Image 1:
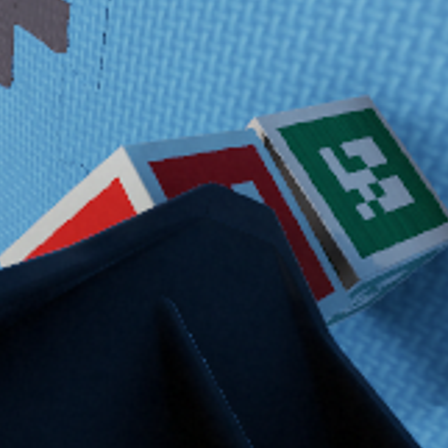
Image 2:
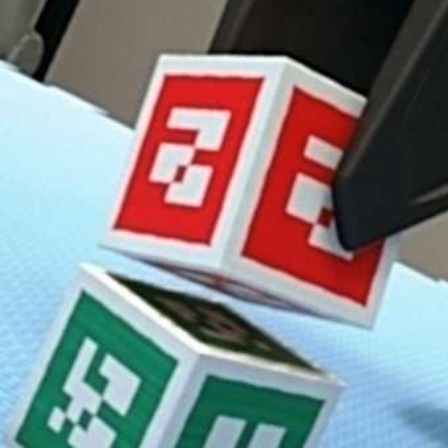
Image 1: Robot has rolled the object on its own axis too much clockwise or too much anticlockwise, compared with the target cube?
clockwise
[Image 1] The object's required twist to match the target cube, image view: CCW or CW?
CCW
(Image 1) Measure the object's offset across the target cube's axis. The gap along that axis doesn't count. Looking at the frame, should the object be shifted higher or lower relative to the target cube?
Higher
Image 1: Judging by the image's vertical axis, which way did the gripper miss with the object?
Down
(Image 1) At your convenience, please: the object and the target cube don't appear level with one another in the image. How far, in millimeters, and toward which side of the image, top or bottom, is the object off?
Toward the bottom, 0.6 mm
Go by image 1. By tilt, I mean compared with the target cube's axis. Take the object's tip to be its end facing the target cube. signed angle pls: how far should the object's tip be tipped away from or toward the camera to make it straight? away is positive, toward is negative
-15°
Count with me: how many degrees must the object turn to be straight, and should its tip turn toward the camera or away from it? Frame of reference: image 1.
15 degrees, toward the camera.
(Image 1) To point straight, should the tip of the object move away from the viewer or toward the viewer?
toward
